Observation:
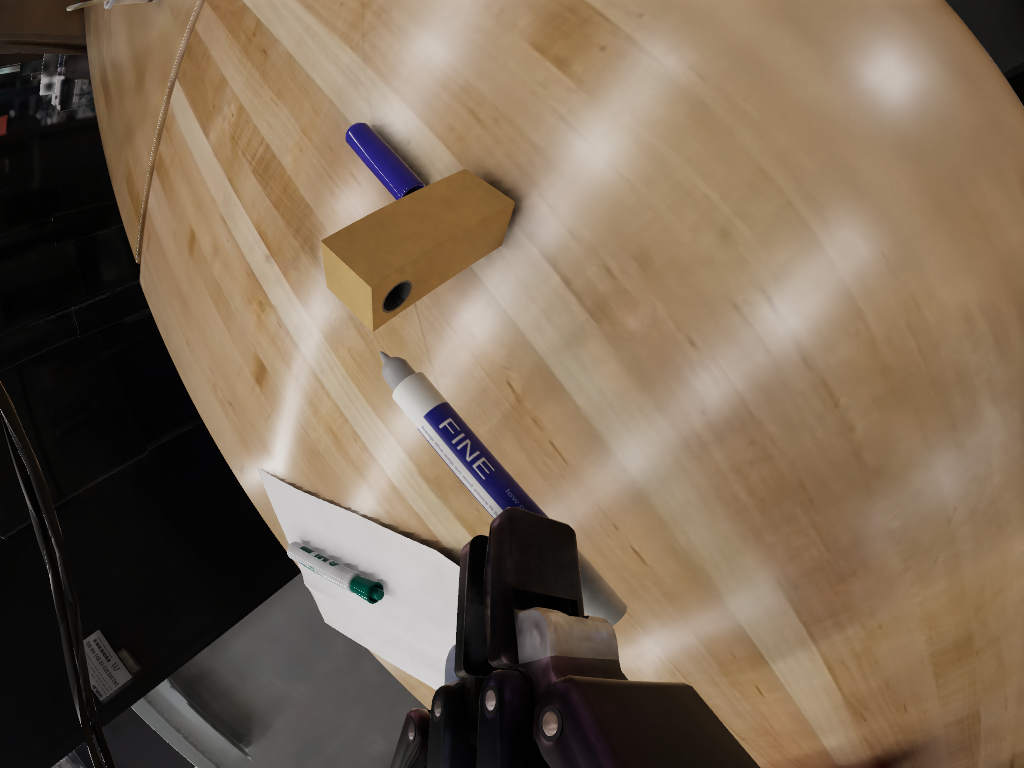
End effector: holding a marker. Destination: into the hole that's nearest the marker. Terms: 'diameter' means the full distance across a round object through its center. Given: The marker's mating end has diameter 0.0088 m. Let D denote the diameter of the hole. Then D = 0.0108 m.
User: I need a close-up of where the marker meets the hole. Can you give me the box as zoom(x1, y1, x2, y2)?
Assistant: zoom(300, 210, 510, 420)
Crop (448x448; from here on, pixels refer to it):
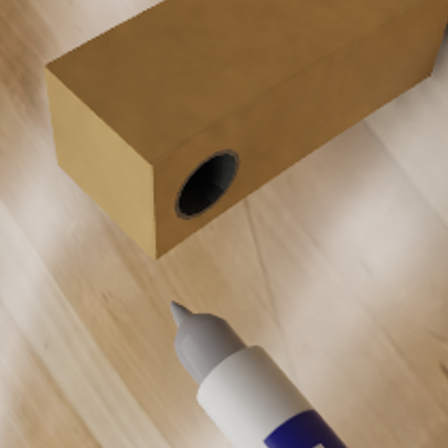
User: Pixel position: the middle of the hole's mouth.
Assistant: [207, 184]
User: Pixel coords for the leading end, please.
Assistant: [171, 302]
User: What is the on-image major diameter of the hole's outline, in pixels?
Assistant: 76 px
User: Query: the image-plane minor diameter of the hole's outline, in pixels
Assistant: 35 px
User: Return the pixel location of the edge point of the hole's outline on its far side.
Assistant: [218, 198]
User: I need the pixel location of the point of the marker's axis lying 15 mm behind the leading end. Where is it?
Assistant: [231, 377]
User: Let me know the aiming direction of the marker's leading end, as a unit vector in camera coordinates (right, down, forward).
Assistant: [-0.66, -0.71, 0.25]
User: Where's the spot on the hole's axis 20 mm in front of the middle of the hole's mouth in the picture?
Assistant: [306, 273]
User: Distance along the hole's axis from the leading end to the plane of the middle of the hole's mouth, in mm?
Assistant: 5.3 mm
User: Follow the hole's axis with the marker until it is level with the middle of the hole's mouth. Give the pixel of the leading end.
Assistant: [148, 279]
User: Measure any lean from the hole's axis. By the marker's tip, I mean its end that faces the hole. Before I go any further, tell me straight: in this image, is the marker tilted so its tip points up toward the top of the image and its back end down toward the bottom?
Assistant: Yes
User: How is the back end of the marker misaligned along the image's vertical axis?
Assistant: Tilted down
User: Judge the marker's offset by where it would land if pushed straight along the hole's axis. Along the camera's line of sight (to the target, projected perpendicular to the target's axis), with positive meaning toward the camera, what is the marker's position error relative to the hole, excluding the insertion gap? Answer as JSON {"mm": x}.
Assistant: {"mm": -6.7}
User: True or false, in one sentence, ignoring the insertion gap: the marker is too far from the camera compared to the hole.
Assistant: True, it is too far from the camera.
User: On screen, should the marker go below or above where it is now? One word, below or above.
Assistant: above
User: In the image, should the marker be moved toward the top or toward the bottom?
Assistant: Top
